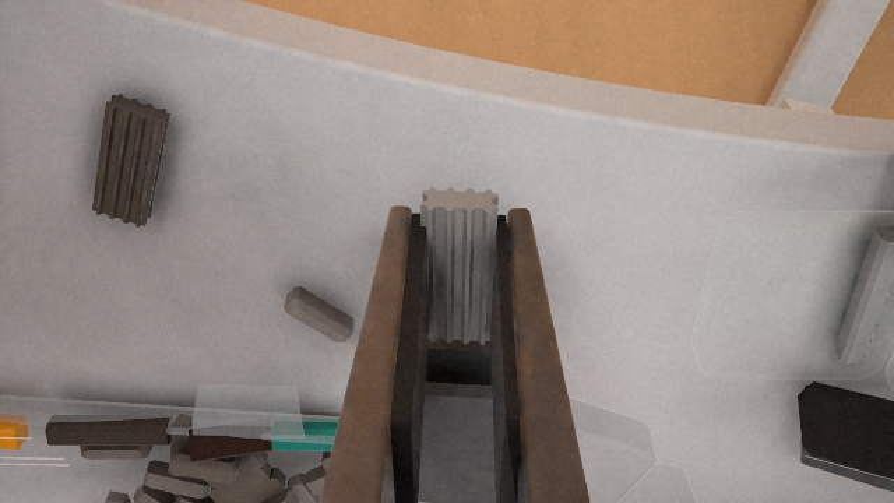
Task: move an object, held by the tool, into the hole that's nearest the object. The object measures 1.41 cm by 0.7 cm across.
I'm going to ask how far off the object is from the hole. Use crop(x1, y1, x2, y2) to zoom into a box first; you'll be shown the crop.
crop(310, 120, 650, 460)
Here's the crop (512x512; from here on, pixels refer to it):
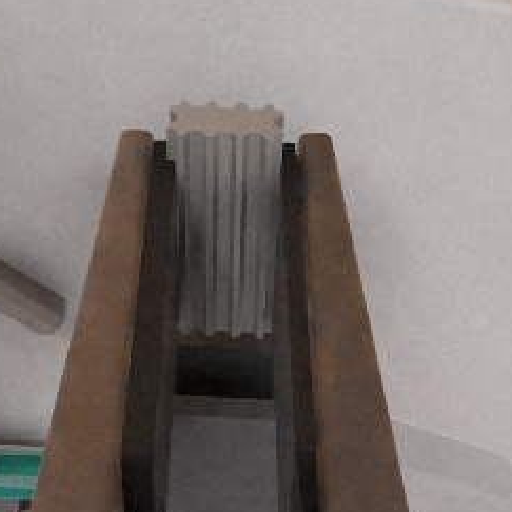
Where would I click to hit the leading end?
(222, 318)
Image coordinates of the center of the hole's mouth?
(223, 371)
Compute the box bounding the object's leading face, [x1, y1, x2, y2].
[171, 297, 273, 339]
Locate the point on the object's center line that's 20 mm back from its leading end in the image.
(224, 215)
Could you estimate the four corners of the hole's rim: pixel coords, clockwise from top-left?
(168, 343), (283, 350), (281, 400), (160, 394)
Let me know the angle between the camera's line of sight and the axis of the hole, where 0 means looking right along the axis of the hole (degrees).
43.8
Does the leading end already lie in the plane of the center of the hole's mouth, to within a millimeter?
no
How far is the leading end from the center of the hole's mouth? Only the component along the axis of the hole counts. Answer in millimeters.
7.3 mm
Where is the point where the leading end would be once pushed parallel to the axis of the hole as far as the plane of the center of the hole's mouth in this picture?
(222, 354)
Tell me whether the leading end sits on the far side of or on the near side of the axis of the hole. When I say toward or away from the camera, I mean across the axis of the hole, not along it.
far side
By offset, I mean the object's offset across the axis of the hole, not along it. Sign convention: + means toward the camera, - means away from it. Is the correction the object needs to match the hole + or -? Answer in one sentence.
The correction is +.
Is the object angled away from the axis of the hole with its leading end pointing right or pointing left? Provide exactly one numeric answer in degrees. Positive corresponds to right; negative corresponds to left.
-0.7
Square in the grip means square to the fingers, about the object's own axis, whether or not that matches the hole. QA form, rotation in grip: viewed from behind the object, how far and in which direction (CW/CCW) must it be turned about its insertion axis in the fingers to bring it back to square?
2.9° CCW
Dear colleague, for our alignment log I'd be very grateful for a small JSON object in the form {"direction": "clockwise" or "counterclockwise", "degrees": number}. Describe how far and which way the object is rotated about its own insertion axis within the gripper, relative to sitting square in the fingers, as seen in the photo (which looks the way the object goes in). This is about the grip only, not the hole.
{"direction": "clockwise", "degrees": 2.9}
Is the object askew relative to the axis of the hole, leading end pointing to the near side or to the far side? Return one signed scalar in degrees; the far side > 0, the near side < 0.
4.3
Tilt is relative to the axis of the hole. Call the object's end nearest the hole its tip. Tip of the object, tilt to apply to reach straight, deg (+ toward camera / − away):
4.3°
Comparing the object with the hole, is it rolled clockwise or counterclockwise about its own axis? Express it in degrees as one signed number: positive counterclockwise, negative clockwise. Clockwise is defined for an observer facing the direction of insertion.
0.6
